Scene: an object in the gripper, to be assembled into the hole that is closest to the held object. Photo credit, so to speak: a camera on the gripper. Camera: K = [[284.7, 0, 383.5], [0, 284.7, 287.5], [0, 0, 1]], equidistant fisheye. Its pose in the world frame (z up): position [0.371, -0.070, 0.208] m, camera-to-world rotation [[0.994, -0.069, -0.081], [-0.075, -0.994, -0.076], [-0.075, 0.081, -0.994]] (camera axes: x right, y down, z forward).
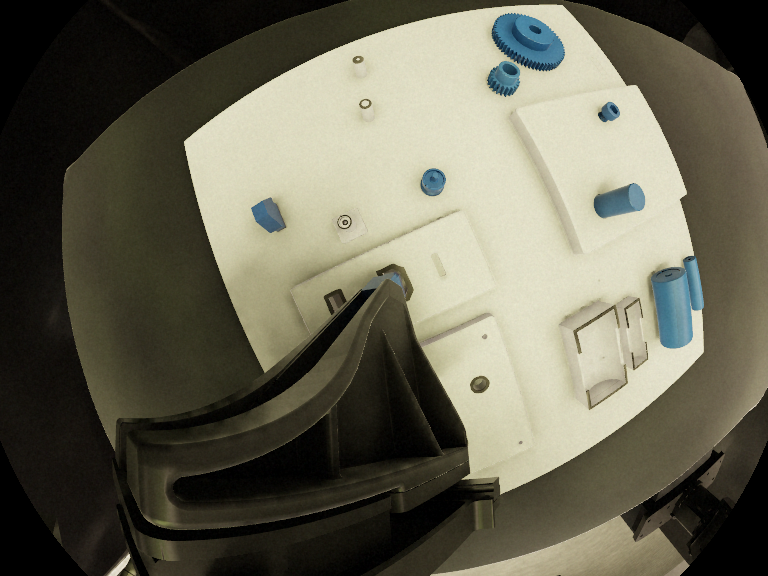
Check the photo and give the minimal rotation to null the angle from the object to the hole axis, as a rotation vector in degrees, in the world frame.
[-18, 17, 0]
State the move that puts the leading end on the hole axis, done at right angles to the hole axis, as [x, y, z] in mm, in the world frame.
[-0.3, 0.1, 0.0]
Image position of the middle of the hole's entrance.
(396, 284)
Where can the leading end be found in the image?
(396, 286)
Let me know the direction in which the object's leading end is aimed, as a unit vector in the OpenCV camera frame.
[0.33, -0.40, 0.85]
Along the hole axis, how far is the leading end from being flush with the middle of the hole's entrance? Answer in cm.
Unclear from nearly end-on: roughly 1.10 to 2.90 cm. A look from the side would help.
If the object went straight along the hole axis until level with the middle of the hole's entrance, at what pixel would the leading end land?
(396, 284)
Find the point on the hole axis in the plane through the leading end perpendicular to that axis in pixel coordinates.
(395, 286)
